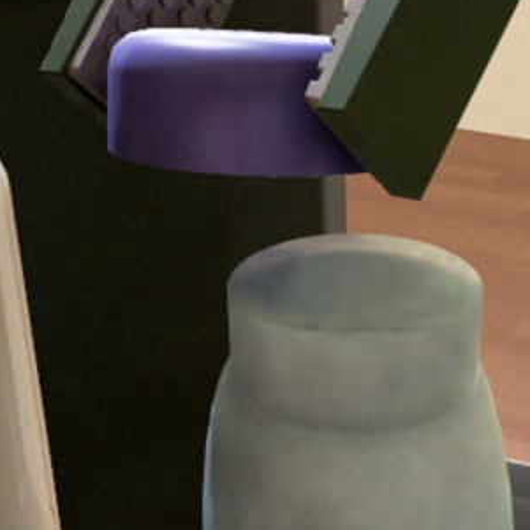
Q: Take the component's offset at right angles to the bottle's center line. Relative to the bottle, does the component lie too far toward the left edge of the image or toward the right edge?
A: It lies too far toward the left edge.

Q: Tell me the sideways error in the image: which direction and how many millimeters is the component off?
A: Left, 14.7 mm

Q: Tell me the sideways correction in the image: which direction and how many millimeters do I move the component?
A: Right, 14.7 mm

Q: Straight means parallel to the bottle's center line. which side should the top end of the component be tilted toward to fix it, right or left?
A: left

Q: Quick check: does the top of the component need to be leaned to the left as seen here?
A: Yes.

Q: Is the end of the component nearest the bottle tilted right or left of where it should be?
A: left

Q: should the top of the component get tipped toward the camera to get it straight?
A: yes

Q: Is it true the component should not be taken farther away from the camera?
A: Yes

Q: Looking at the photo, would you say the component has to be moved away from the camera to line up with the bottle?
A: No
